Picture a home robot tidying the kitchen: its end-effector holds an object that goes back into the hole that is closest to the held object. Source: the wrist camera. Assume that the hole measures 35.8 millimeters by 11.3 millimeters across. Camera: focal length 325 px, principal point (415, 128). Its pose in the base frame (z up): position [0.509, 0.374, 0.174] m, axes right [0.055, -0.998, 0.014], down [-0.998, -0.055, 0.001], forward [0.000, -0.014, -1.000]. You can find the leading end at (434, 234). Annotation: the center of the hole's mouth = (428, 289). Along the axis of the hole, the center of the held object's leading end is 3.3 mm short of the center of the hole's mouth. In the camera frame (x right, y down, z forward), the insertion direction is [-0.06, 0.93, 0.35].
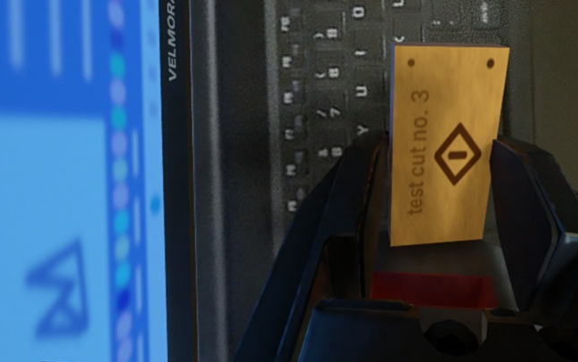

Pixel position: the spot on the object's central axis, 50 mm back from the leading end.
(445, 104)
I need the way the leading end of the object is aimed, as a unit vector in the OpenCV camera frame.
[-0.04, 0.93, 0.37]
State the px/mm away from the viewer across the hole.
2.6
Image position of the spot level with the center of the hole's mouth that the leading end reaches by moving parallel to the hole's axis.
(433, 241)
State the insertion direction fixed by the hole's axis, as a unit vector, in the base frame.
[-0.94, 0.00, -0.35]
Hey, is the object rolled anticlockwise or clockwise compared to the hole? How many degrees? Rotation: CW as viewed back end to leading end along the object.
Anticlockwise, 11°
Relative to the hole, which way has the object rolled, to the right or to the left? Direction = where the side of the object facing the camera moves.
Right
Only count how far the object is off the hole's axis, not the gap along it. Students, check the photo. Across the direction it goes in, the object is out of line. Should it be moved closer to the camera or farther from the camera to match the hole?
Closer
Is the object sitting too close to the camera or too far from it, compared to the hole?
Too far
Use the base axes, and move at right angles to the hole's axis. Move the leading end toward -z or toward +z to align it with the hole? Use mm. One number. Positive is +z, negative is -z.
20
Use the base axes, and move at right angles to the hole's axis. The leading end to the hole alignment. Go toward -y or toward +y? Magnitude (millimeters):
+y, 3 mm
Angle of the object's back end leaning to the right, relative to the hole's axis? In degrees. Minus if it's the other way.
-1
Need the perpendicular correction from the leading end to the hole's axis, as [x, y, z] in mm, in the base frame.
[-7.7, 2.7, 20.4]
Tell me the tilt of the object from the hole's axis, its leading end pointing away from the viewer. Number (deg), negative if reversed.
1
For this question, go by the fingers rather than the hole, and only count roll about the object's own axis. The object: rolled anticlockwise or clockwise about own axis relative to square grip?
Anticlockwise
